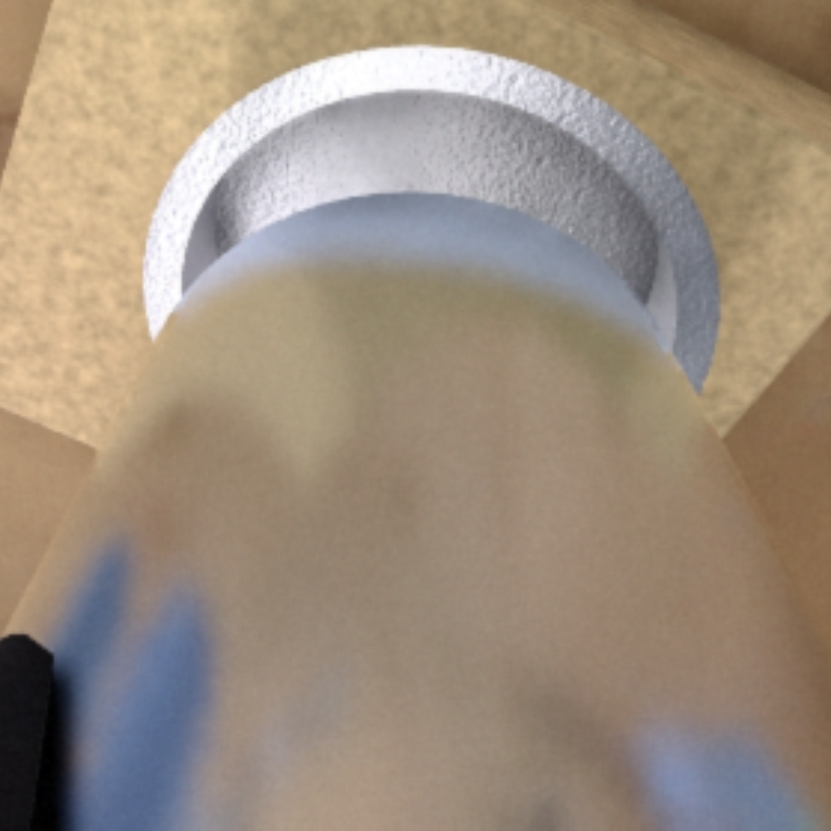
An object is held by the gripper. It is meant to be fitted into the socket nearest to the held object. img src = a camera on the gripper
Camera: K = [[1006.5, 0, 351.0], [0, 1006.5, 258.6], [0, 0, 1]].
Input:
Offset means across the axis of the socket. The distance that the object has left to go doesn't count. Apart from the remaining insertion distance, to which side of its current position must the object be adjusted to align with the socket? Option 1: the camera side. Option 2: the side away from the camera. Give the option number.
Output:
1
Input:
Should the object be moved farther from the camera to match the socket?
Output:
No
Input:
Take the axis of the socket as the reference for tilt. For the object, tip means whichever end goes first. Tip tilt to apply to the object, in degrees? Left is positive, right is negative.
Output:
-4°
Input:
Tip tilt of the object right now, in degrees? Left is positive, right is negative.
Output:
+4°
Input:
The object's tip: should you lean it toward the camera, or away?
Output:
toward
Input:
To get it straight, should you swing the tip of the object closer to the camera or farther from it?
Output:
closer
